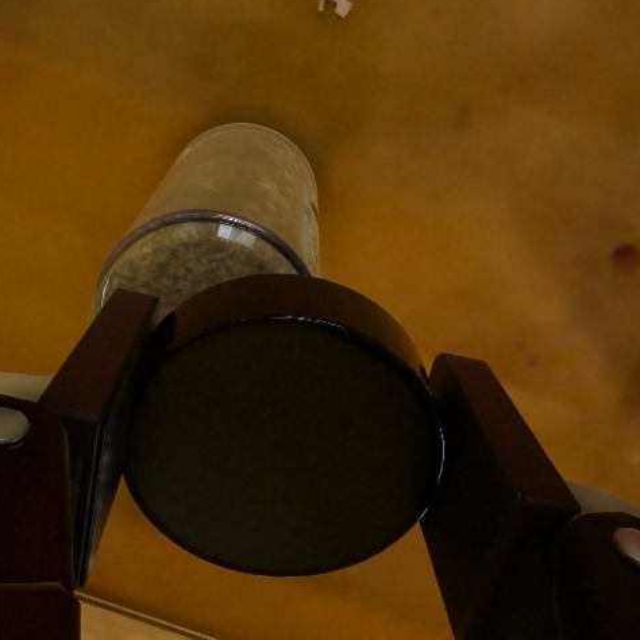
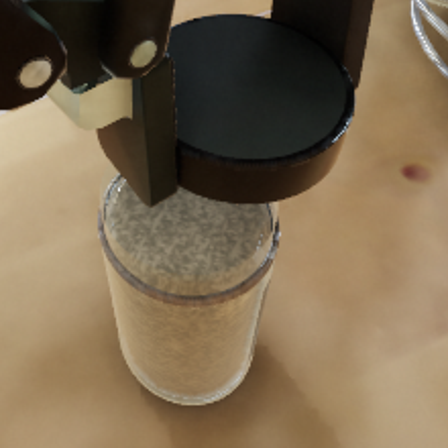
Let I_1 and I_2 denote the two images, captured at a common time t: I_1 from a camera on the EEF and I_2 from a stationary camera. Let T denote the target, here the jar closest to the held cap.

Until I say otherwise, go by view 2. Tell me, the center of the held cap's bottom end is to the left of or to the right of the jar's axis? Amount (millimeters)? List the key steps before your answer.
Leading end at (232, 119), jar at (185, 193)
Gap along the axis ≈ 14.0 mm
Pushed straight on, it lands at (228, 156)
Its miss has a component of 40.7 px to the right
Scale that way ≈ 4.42 px/mm
Offset = 40.7 / 4.42 = 9.2 mm
Answer: right, 9.2 mm

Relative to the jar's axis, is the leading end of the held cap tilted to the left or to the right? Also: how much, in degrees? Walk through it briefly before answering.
Leading end at (232, 119)
10 mm back along its center line: (237, 88)
If it were straight, that would be at (235, 89)
The difference has a component of 1.9 px to the right
At about 4.99 px/mm, that's 1.9 / 4.99 = 0.4 mm
Its tail end leans asin(0.4 / 10) = 2° that way, so its leading end points to the left
Answer: left, 2 degrees

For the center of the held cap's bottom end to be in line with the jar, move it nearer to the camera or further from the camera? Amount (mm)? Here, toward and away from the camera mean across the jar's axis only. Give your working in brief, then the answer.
View 2: leading end at (232, 119), jar at (185, 193)
View 1: leading end at (278, 405), jar at (196, 350)
Let g be the gap along the axis, d the offset away from view 2's camera, and s the offset to the right in view 2
s ≈ 9.2 mm
In view 2 it looks 16.8 mm out along the axis: 0.53 g + 0.84 d - 0.05 s = 16.8
In view 1 it looks 4.3 mm out along the axis: 0.54 g - 0.68 d + 0.5 s = 4.3
Solving: g = 14.1 mm, d = 11.6 mm
Answer: nearer, 11.6 mm

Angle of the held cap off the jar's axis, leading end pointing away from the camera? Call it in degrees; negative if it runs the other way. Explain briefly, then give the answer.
Leading end at (232, 119)
10 mm back along its center line: (237, 88)
If it were straight, that would be at (235, 89)
The difference has a component of 1.0 px further from the camera
At about 3.52 px/mm, that's 1.0 / 3.52 = 0.3 mm
Its tail end leans asin(0.3 / 10) = 2° that way, so its leading end points nearer to the camera
Answer: -2

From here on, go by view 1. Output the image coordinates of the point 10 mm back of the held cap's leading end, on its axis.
(278, 449)

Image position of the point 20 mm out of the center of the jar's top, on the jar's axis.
(175, 422)

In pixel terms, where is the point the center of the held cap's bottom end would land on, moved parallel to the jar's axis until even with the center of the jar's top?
(282, 356)
